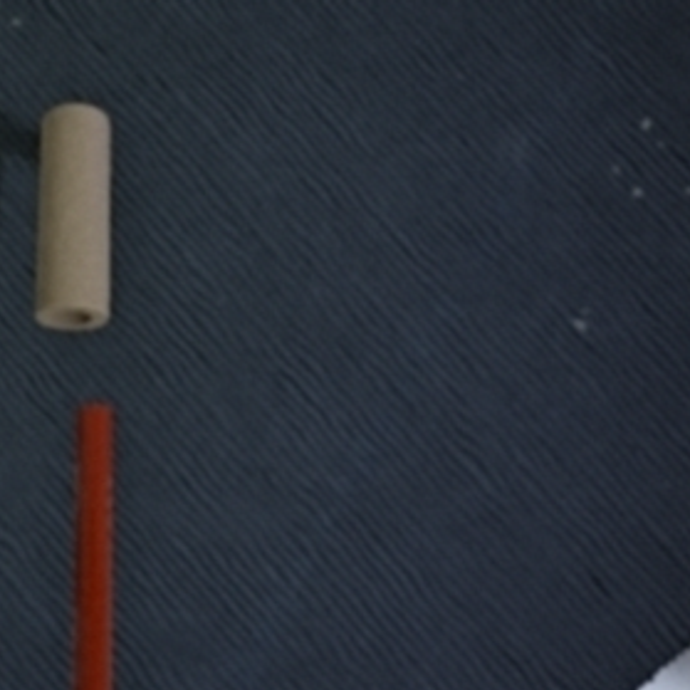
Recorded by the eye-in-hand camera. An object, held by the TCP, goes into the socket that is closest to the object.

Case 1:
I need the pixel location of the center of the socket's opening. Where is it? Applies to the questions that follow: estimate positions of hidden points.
(72, 318)
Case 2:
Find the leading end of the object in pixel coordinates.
(94, 408)
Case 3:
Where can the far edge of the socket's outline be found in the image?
(72, 325)
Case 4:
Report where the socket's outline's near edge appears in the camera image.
(71, 311)
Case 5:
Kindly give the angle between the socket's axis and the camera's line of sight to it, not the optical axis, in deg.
71
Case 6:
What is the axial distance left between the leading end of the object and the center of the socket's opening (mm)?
20.9
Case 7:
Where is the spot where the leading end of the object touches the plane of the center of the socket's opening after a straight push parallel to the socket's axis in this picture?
(95, 317)
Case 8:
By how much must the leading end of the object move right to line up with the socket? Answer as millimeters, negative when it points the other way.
-5.2
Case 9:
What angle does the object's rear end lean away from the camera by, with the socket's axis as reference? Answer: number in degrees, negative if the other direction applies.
1
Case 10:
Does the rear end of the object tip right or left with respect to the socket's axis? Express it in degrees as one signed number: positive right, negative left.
0
